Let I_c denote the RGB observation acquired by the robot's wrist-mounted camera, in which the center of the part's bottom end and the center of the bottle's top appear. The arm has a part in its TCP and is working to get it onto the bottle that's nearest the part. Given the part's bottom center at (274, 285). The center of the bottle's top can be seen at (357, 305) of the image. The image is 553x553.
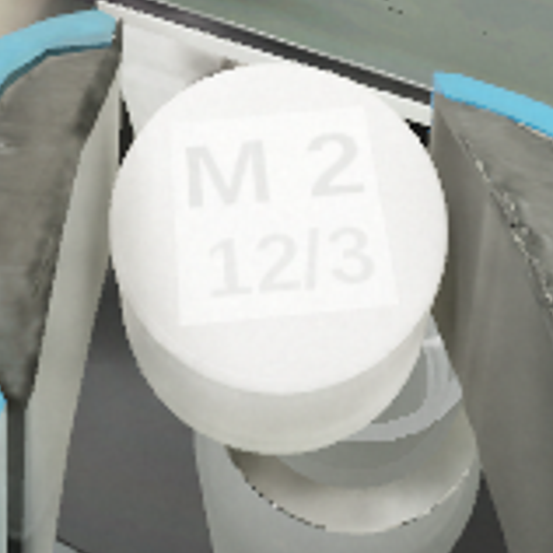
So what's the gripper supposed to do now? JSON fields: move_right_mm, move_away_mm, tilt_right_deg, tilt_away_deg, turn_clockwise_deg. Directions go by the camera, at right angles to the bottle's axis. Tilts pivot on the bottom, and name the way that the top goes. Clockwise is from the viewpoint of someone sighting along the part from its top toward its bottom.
{"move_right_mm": 11.6, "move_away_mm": 0.4, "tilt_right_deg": -1, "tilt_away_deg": 3, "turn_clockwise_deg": 0}
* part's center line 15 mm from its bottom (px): (276, 246)
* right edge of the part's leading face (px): (427, 305)
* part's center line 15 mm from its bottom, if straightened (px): (275, 239)
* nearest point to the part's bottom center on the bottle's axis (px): (359, 293)
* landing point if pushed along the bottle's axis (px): (274, 297)
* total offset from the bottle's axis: 11.6 mm
